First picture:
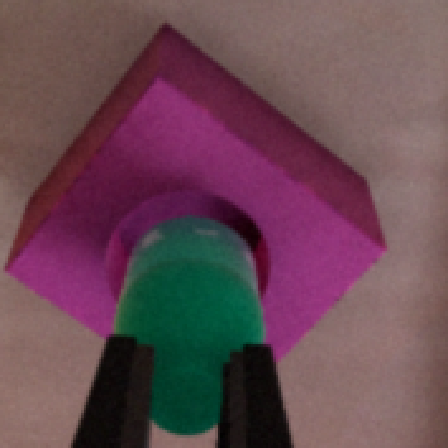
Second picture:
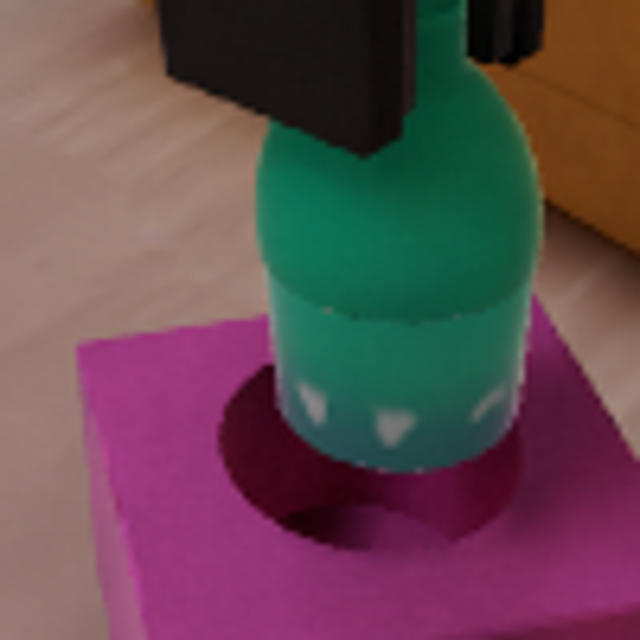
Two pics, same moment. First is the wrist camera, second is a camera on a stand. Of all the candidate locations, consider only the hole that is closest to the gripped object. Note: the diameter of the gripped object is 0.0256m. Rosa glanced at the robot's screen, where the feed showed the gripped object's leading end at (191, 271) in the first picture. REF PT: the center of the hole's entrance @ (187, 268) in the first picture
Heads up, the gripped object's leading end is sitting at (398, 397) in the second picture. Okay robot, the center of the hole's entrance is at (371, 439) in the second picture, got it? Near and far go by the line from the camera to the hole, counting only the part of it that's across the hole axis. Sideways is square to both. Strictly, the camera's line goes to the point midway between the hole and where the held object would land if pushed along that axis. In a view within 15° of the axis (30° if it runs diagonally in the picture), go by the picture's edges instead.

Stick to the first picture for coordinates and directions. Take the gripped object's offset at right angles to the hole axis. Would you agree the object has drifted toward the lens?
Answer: Yes

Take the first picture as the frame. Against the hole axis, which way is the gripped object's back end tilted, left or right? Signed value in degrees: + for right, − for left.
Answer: 0

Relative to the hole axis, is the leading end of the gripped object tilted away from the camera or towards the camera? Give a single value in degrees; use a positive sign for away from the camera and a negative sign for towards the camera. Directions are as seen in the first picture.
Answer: -4

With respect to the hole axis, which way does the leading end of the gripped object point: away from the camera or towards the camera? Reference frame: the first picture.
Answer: towards
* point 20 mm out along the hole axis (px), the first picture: (185, 317)
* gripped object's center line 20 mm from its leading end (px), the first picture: (189, 330)
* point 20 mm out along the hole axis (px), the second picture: (384, 276)
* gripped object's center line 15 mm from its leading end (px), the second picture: (398, 263)
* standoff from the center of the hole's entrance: 0.0078 m
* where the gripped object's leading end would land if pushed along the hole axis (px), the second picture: (391, 457)
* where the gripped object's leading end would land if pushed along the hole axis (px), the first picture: (192, 253)

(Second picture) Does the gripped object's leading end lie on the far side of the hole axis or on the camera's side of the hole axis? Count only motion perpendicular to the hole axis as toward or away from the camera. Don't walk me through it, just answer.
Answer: camera's side

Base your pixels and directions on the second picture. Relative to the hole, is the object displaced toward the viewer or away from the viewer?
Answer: Toward the viewer

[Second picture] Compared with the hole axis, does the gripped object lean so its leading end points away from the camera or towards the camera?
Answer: towards
